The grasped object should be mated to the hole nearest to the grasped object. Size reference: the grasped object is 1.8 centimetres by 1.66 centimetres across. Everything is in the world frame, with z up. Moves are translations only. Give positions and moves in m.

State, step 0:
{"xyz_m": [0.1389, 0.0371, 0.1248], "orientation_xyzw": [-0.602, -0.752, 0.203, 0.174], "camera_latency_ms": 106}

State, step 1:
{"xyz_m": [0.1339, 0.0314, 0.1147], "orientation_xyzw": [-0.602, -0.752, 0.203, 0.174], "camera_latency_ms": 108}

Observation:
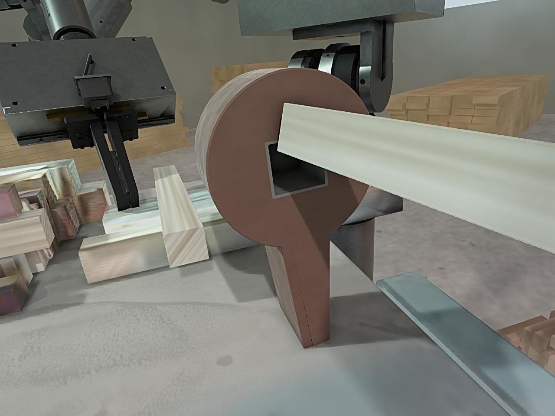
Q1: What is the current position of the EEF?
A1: [0.1339, 0.0314, 0.1147]
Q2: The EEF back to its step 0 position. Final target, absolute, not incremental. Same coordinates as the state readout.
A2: [0.1389, 0.0371, 0.1248]
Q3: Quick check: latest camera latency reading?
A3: 108 ms
